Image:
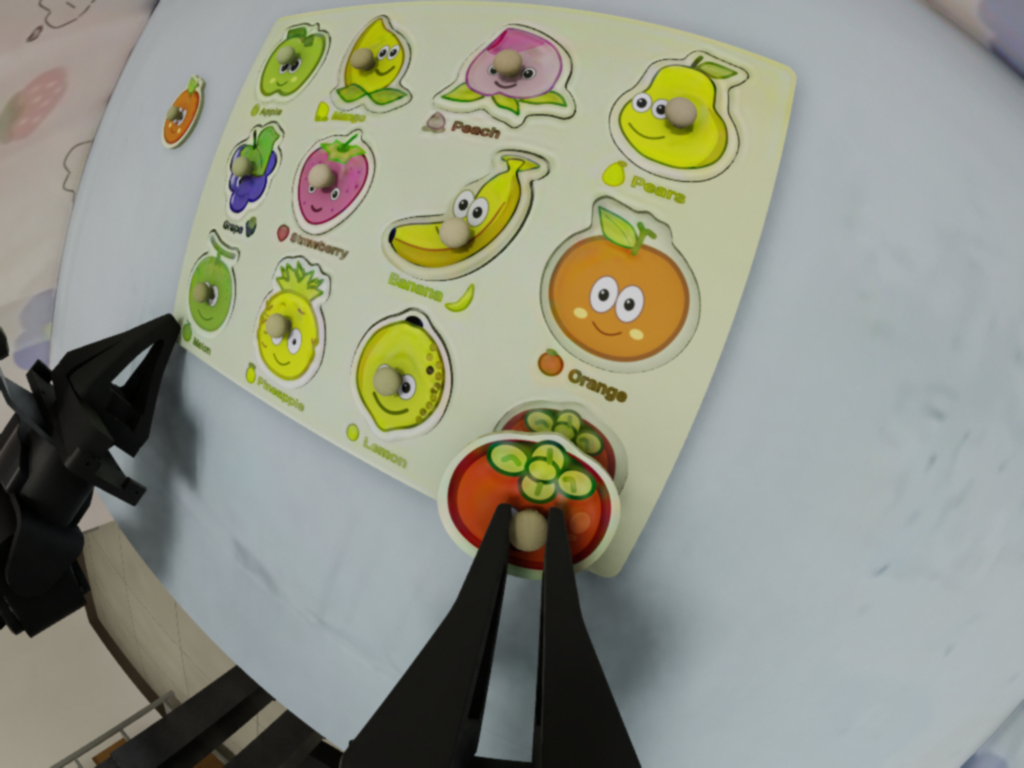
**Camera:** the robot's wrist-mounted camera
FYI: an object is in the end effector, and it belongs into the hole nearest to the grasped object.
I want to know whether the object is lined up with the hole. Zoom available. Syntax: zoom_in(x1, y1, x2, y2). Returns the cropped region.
zoom_in(360, 360, 690, 690)
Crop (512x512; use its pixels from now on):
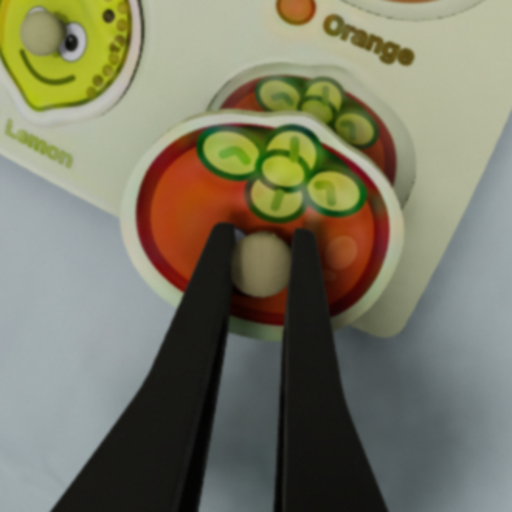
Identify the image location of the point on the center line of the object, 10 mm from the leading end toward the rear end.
(258, 247)
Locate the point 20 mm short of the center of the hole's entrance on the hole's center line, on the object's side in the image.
(285, 186)
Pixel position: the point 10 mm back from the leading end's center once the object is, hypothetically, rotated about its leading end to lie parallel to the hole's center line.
(248, 244)
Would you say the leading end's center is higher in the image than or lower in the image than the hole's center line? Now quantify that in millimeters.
2 mm lower
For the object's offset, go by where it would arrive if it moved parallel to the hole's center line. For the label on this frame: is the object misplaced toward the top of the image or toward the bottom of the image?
Bottom
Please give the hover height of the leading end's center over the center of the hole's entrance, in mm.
39
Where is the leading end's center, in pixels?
(261, 225)
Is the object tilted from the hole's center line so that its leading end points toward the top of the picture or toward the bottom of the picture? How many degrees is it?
2° up
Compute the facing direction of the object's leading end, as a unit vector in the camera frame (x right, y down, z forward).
[0.10, -0.14, 0.99]
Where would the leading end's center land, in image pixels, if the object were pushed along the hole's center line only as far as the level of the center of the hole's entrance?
(300, 169)
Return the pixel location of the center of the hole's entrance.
(302, 162)
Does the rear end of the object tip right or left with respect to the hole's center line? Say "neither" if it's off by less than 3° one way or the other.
Right
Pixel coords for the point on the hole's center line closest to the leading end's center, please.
(264, 215)
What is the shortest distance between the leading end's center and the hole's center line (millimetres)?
2
